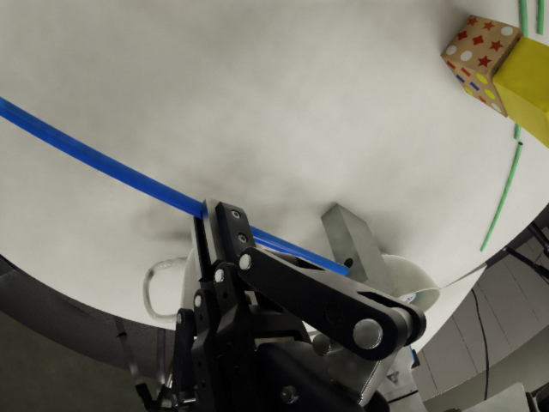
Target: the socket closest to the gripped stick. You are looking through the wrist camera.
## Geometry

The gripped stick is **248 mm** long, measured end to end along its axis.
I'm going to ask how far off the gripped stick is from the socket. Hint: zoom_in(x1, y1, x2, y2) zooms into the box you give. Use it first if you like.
zoom_in(300, 240, 400, 340)
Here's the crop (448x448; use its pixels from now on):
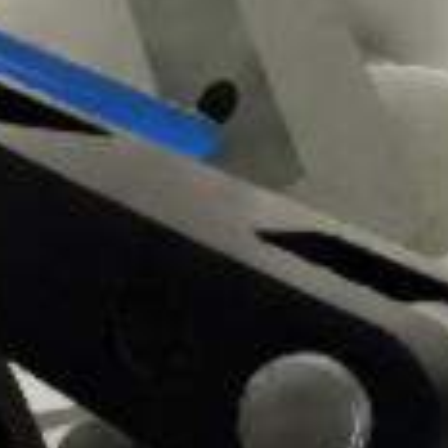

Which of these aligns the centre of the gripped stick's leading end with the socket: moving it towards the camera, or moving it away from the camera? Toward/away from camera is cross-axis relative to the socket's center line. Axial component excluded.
away

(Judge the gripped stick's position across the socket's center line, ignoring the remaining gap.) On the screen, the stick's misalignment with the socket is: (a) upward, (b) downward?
(b) downward

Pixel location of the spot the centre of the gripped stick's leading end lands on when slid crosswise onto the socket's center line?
(184, 88)

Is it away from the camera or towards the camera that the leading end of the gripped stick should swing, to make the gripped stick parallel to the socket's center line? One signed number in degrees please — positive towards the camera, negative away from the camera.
+1

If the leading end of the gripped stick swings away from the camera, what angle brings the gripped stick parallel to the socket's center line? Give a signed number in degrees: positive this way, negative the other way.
-1

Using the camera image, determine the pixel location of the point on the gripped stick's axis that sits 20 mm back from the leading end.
(130, 110)

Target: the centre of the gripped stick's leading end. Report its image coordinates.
(200, 138)

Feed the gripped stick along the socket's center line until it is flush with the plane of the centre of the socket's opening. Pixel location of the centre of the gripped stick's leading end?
(233, 151)

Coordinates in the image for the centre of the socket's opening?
(217, 103)

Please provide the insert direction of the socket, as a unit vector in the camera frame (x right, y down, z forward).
[0.76, 0.40, 0.51]

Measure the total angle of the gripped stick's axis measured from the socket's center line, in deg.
1
